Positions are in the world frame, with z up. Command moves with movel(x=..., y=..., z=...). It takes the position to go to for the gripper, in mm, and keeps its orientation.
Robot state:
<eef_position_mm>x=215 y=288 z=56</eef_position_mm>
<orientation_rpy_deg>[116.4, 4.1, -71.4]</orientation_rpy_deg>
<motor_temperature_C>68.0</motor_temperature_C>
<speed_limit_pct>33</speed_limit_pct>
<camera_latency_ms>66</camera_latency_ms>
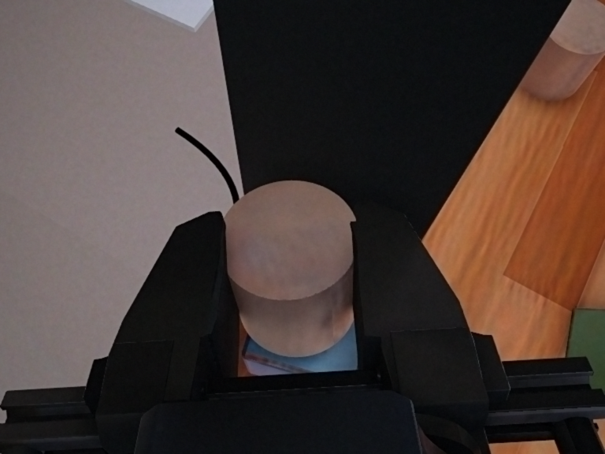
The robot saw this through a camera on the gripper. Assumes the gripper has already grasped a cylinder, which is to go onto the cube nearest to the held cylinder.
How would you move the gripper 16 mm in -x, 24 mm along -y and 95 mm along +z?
movel(x=199, y=264, z=151)
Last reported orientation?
[116.4, 4.1, -71.4]
